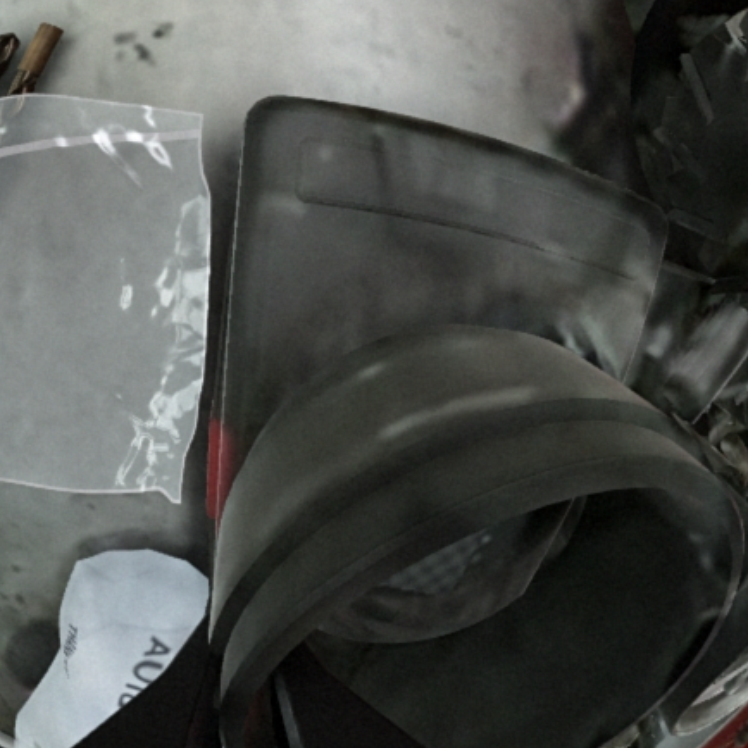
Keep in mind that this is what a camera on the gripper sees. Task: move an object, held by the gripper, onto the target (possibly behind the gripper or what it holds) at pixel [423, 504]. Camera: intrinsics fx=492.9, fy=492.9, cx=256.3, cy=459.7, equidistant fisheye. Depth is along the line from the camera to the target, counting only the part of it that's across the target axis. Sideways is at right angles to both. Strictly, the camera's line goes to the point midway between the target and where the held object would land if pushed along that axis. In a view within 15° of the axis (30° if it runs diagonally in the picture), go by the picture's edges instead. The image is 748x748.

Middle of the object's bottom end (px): (434, 523)
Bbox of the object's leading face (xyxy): [232, 325, 602, 651]
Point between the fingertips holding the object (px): (245, 627)
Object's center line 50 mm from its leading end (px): (494, 660)
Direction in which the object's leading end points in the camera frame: [0.00, -0.50, 0.87]
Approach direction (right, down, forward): [-0.01, -0.54, 0.84]
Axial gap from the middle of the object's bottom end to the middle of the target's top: 10.4 mm
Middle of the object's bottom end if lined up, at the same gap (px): (432, 526)
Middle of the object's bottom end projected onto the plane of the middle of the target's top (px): (424, 502)

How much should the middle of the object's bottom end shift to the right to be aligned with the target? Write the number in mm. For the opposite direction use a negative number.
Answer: -0.7

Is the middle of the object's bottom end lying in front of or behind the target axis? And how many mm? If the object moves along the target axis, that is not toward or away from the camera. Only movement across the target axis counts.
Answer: In front, 0.8 mm

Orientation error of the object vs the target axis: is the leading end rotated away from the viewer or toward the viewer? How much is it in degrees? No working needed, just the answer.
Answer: Away, 2.7 degrees

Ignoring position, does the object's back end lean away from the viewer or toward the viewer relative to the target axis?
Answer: Toward

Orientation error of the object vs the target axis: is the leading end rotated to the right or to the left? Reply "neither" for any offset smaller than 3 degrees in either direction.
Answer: neither
